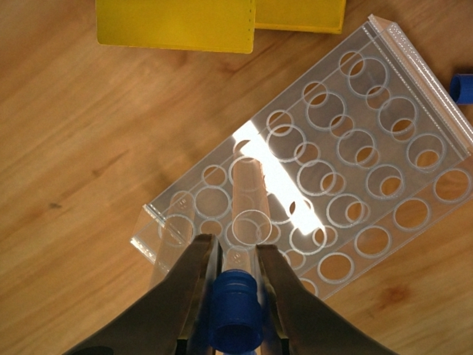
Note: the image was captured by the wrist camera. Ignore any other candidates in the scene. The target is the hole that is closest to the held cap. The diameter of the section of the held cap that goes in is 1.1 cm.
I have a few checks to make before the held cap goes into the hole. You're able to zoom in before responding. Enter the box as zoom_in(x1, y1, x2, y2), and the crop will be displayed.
zoom_in(160, 145, 370, 355)
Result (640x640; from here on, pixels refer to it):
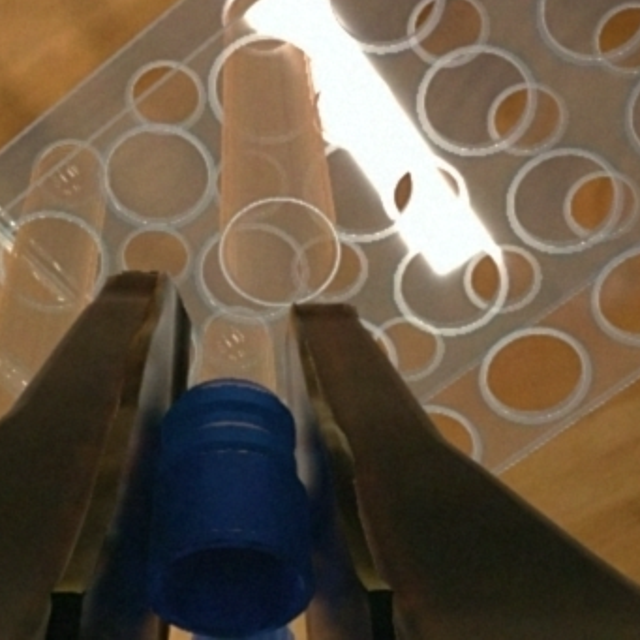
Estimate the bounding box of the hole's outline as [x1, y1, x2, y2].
[222, 201, 336, 302]
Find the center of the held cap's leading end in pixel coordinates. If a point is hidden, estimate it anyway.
[228, 414]
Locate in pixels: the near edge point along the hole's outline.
[279, 200]
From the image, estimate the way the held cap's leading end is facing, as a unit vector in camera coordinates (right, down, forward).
[0.00, -0.64, 0.77]
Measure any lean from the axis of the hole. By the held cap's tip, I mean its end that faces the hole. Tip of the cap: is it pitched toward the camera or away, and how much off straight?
Toward, 17°
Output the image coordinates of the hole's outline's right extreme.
[337, 251]
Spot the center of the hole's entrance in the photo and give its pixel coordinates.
[279, 252]
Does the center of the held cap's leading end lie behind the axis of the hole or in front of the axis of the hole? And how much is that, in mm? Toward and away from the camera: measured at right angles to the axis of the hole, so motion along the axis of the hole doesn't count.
behind, 0.1 mm
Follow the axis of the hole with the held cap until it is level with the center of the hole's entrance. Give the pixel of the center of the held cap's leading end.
[230, 254]
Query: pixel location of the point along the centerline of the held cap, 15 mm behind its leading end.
[228, 571]
